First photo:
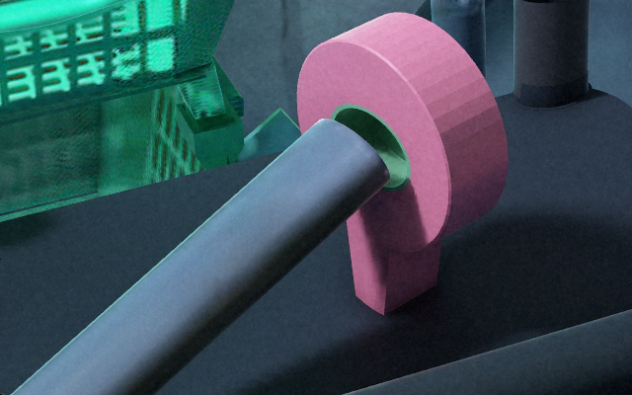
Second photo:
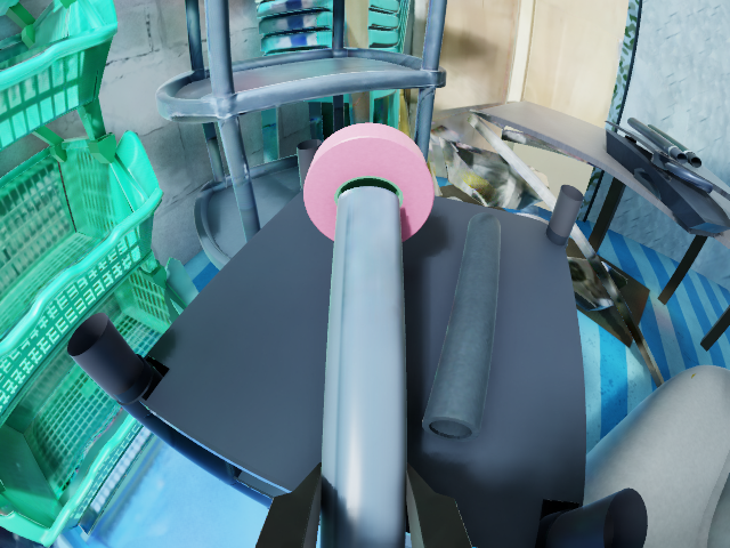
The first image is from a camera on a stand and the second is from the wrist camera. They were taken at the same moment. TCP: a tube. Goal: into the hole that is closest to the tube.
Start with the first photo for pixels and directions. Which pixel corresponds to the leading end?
x=354, y=150

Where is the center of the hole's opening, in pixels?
x=369, y=147

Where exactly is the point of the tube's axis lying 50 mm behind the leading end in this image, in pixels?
x=241, y=251

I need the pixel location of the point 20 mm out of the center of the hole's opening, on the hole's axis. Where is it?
x=322, y=171

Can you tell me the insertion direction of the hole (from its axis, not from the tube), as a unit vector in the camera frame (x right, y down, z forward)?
[0.76, -0.39, 0.52]

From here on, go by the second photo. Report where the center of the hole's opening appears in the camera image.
x=368, y=198

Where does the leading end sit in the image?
x=368, y=201

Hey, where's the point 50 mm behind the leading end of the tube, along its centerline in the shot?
x=367, y=284

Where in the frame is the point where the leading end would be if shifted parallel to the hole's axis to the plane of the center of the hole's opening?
x=368, y=195

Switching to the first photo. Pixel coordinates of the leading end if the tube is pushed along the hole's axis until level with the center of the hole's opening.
x=369, y=142

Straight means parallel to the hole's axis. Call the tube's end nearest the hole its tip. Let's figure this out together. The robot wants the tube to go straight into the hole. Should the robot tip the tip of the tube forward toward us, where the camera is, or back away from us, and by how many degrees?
Back away from us, 12 degrees.

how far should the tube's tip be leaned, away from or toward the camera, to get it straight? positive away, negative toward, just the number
+12°

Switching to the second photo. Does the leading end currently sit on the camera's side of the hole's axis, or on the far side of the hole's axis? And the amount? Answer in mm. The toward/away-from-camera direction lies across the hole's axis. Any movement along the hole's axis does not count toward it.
Camera's side, 1.9 mm

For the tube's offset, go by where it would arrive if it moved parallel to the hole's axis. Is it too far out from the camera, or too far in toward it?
Too far in toward the camera, 1.9 mm.

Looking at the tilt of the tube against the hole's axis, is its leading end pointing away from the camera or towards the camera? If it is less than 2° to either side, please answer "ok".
Towards
